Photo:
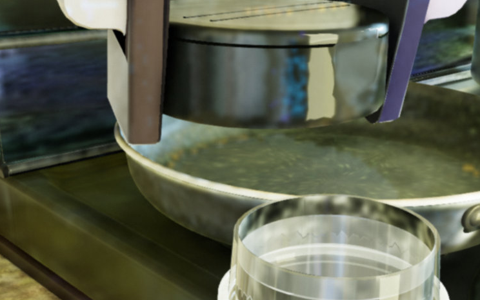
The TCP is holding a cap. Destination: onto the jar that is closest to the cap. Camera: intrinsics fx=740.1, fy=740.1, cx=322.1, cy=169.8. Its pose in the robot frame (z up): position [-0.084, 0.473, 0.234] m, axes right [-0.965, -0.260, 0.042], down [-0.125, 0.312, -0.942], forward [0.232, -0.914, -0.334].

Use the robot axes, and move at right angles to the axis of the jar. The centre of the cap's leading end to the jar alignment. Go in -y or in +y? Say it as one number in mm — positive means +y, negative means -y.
+1.6

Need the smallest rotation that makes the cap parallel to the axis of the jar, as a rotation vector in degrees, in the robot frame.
[0, 0, 0]

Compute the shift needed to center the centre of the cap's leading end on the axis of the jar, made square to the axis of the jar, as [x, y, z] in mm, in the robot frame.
[-19.0, 1.6, 0.0]

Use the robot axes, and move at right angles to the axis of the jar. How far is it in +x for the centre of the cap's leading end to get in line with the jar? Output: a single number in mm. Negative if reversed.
-19.0

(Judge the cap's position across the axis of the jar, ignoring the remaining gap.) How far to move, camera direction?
6.7 mm toward the camera.

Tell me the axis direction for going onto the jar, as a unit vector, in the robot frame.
[0.00, 0.00, -1.00]

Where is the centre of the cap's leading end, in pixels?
[265, 95]

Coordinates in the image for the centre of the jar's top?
[336, 231]

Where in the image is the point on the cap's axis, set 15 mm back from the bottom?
[265, 30]

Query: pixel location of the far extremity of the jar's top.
[333, 193]

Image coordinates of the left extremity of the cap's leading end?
[145, 92]

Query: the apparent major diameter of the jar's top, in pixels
208 px

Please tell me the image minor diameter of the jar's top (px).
86 px

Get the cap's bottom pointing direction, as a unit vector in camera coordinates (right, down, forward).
[-0.04, 0.94, 0.34]

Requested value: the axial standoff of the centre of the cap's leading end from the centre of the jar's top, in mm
30.4 mm

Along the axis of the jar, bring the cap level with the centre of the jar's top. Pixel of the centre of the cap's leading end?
[263, 217]

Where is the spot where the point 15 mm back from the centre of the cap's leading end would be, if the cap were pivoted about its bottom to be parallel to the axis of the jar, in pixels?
[266, 30]
